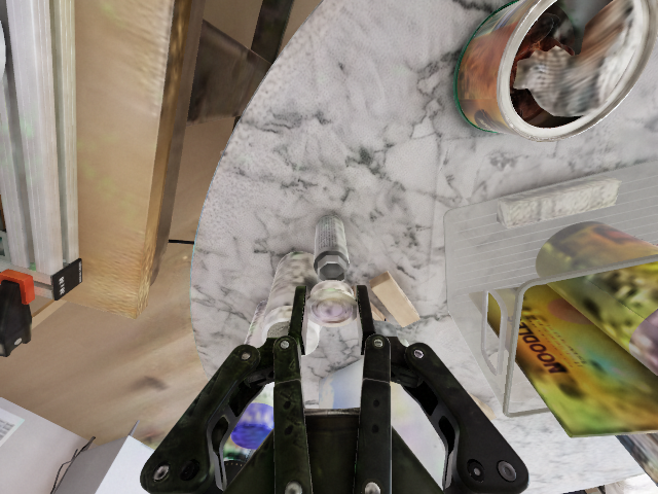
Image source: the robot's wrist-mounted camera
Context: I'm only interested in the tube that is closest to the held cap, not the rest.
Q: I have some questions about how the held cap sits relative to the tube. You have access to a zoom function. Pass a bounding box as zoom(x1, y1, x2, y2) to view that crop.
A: zoom(270, 220, 380, 330)
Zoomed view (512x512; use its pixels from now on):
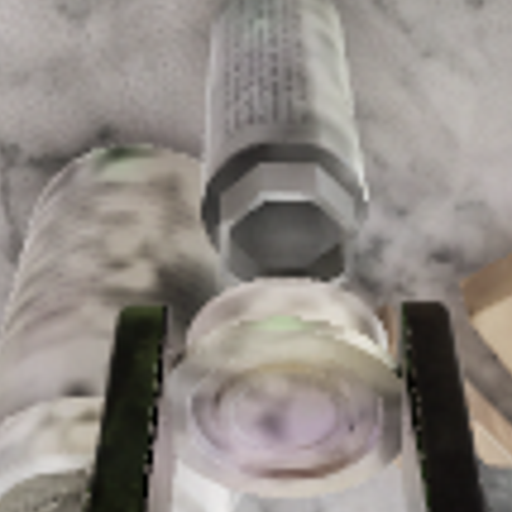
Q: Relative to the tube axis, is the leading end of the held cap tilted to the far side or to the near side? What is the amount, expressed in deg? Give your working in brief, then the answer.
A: If it were straight, the held cap would be seen about 40° from end-on
It's seen about 48° from end-on
Its rear end leans 48 - 40 = 8° to the far side, so its leading end points to the near side
=> 8 degrees to the near side
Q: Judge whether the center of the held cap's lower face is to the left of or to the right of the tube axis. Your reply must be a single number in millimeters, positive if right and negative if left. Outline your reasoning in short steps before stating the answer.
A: Leading end at (287, 347), tube at (286, 250)
Gap along the axis ≈ 26.1 mm
Pushed straight on, it lands at (282, 243)
Its miss has a component of 3.8 px left
Scale that way ≈ 6.18 px/mm
Offset = 3.8 / 6.18 = 0.6 mm
=> -0.6
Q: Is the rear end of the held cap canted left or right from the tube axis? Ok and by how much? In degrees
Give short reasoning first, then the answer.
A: Leading end at (287, 347)
10 mm back along its center line: (285, 403)
If it were straight, that would be at (289, 395)
The difference has a component of 3.9 px left
At about 7.34 px/mm, that's 3.9 / 7.34 = 0.5 mm
Its rear end leans asin(0.5 / 10) = 3° that way, so its leading end points right
=> 3 degrees left
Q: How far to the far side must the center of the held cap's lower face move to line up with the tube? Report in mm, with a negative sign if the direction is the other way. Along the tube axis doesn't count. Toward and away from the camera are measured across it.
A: 1.6
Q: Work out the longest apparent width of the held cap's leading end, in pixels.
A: 200
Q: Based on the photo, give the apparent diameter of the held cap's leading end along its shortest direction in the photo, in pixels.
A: 136
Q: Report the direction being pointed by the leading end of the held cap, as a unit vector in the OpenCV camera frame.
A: [0.03, -0.61, 0.79]
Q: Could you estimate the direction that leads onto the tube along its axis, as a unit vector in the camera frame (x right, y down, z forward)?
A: [-0.02, -0.49, 0.87]
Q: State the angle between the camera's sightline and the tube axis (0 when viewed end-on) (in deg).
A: 35
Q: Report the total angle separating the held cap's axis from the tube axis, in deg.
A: 9
